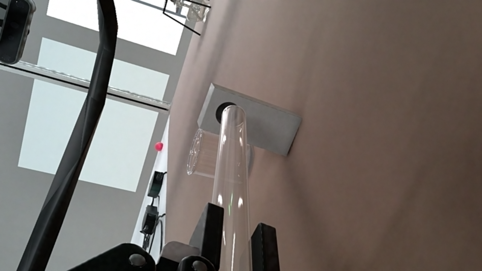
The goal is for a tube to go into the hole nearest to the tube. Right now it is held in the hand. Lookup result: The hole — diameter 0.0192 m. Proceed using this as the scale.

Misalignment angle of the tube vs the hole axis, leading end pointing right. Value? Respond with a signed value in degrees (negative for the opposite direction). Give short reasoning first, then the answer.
Leading end at (233, 116)
50 mm back along its center line: (232, 143)
If it were straight, that would be at (246, 136)
The difference has a component of 13.7 px left
At about 1.56 px/mm, that's 13.7 / 1.56 = 8.8 mm
Its tail end leans asin(8.8 / 50) = 10° that way, so its leading end points right
Answer: 10
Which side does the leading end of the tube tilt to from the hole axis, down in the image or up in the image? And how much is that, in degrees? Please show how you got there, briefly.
Leading end at (233, 116)
50 mm back along its center line: (232, 143)
If it were straight, that would be at (246, 136)
The difference has a component of 7.2 px down in the image
At about 1.51 px/mm, that's 7.2 / 1.51 = 4.8 mm
Its tail end leans asin(4.8 / 50) = 6° that way, so its leading end points up in the image
Answer: up, 6°
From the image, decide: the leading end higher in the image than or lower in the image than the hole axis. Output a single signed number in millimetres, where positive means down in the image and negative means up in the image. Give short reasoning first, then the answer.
Leading end at (233, 116), hole at (228, 114)
Gap along the axis ≈ 8.8 mm
Pushed straight in, it lands at (231, 113)
Its miss has a component of 0.4 px up in the image
Scale that way ≈ 1.27 px/mm
Offset = 0.4 / 1.27 = 0.3 mm
Answer: -0.3
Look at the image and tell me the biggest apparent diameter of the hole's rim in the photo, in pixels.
25 px
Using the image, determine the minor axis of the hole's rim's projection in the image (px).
24 px
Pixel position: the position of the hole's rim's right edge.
(240, 113)
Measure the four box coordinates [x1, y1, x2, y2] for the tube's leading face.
[221, 105, 245, 127]
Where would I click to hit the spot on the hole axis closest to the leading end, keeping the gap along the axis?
(229, 117)
